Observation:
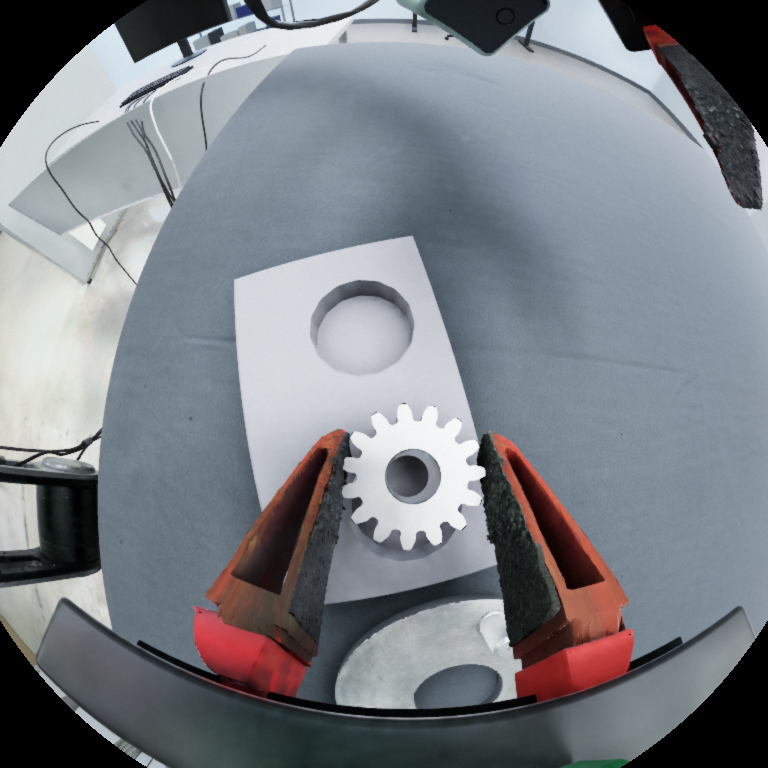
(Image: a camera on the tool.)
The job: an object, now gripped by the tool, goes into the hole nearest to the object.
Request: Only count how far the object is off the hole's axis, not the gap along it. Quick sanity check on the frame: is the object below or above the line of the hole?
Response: Above
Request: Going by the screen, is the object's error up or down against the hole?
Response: The error is up on the screen.
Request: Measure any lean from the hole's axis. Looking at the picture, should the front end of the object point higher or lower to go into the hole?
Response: higher
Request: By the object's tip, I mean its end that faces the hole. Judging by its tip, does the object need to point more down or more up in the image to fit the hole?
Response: up
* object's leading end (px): (407, 476)
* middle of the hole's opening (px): (404, 507)
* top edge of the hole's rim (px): (404, 449)
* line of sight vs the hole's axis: 10.0°
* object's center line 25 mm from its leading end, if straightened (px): (413, 482)
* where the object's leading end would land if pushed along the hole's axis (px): (405, 474)
